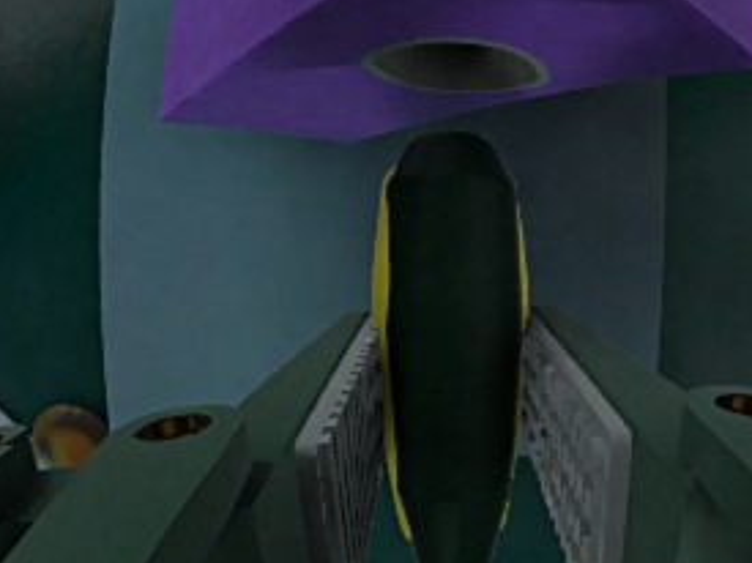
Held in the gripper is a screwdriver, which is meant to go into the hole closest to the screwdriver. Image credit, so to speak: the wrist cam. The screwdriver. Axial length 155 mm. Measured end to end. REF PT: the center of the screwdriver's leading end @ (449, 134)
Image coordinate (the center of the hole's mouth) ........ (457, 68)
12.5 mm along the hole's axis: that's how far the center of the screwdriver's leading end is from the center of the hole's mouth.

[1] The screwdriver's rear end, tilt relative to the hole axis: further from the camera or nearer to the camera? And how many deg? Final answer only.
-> 4° nearer
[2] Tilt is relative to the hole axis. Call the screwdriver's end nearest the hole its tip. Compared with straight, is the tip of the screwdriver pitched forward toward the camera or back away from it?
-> The tip is pitched back away from the camera.
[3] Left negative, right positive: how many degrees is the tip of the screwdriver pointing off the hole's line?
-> -3°
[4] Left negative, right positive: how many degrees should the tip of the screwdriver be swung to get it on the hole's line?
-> 3°
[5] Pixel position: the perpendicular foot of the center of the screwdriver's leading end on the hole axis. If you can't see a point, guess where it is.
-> (452, 133)
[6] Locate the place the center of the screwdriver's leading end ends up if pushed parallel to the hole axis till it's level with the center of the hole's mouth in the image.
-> (454, 69)
